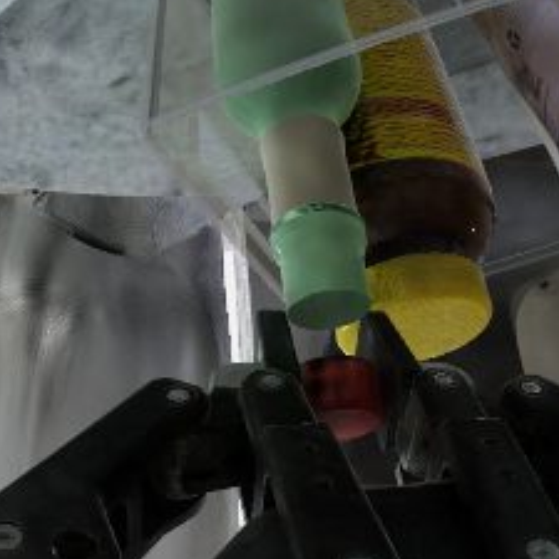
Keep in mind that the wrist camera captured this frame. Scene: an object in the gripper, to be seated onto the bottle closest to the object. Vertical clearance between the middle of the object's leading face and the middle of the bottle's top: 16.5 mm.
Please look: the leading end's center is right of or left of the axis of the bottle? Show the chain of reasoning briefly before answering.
Leading end at (328, 377), bottle at (329, 311)
Gap along the axis ≈ 16.5 mm
Pushed straight on, it lands at (320, 318)
Its miss has a component of 9.4 px left
Scale that way ≈ 3.92 px/mm
Offset = 9.4 / 3.92 = 2.4 mm
Answer: left
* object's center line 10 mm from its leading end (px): (332, 414)
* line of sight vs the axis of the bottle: 63°
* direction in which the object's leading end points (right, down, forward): [-0.02, -0.76, 0.65]
